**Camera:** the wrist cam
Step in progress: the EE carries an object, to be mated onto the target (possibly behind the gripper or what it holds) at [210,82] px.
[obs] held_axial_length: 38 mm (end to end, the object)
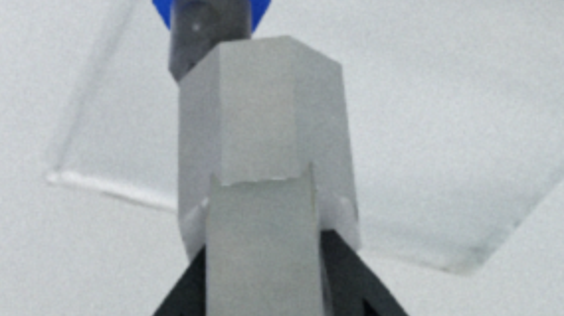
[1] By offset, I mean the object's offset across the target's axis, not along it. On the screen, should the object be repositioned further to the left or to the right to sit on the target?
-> It should be repositioned further to the left.

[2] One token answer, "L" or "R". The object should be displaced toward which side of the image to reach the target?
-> L

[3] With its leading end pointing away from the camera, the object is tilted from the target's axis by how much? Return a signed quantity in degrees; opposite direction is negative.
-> -4

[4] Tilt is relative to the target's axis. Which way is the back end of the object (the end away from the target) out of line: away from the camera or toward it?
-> Away from the camera

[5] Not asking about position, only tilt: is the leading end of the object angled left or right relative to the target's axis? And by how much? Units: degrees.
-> 1 degree left
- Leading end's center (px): [264, 94]
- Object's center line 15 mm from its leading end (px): [270, 212]
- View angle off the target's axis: 42 degrees
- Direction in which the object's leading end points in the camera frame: [-0.06, -0.75, 0.66]
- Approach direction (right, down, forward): [-0.05, -0.70, 0.71]
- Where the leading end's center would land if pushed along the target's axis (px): [263, 79]
